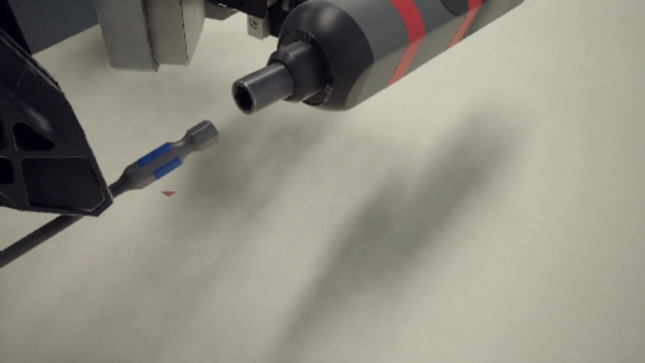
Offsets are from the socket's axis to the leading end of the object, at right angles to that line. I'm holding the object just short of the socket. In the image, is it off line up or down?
down
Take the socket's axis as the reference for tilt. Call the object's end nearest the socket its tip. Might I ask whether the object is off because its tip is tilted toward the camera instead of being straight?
Yes
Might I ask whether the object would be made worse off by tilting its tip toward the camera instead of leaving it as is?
Yes
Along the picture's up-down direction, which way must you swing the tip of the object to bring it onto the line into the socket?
Downward
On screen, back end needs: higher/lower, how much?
Higher, 5°
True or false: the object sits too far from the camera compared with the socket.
True
